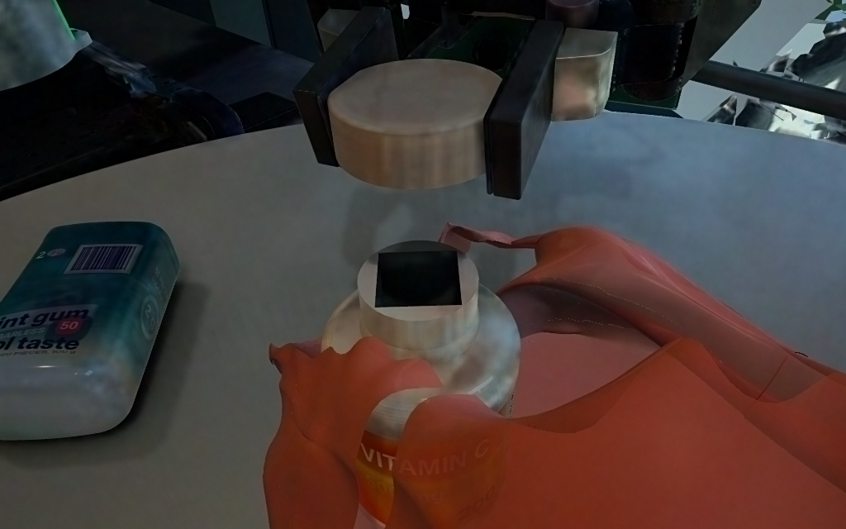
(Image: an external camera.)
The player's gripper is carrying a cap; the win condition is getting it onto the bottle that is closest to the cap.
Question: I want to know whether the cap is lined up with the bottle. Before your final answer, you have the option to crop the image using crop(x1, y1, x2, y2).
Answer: crop(230, 10, 610, 390)
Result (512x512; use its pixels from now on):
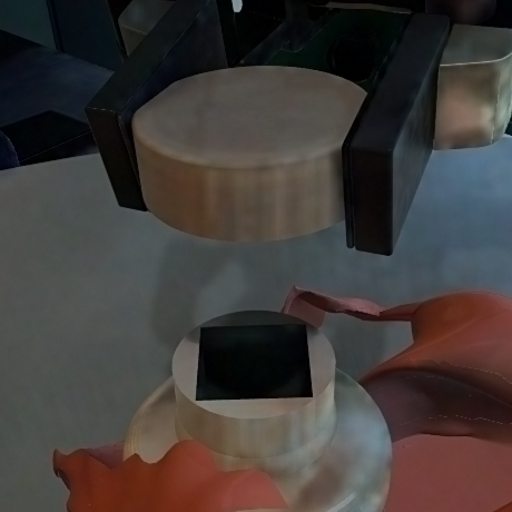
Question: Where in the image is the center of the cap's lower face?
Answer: (257, 180)
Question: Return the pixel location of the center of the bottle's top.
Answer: (253, 360)
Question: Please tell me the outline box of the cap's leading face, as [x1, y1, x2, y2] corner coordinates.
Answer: [142, 132, 373, 241]
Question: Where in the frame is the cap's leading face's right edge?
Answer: (372, 174)
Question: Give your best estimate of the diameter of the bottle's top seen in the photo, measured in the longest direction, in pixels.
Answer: 164 px
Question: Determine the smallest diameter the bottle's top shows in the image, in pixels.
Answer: 108 px
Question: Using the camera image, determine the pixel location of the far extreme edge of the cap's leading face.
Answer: (254, 132)
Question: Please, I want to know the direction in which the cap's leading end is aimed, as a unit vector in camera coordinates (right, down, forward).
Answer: [0.04, 0.77, 0.63]
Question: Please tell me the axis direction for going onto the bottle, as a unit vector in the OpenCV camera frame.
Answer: [0.03, 0.76, 0.64]
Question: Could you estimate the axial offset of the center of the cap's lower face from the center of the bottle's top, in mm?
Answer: 33 mm
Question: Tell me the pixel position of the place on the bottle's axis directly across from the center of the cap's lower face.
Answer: (247, 209)
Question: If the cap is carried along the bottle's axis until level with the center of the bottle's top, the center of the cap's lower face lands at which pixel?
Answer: (262, 328)
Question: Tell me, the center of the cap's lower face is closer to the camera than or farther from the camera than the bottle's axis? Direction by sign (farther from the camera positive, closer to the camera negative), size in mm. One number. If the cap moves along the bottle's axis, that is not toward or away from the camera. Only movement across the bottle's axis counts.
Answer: 9
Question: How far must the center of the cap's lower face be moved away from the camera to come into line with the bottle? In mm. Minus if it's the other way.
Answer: -9
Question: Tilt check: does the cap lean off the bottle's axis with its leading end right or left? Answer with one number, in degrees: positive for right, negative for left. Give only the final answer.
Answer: 1
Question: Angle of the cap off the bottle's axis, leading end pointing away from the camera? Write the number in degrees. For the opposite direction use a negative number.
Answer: -1
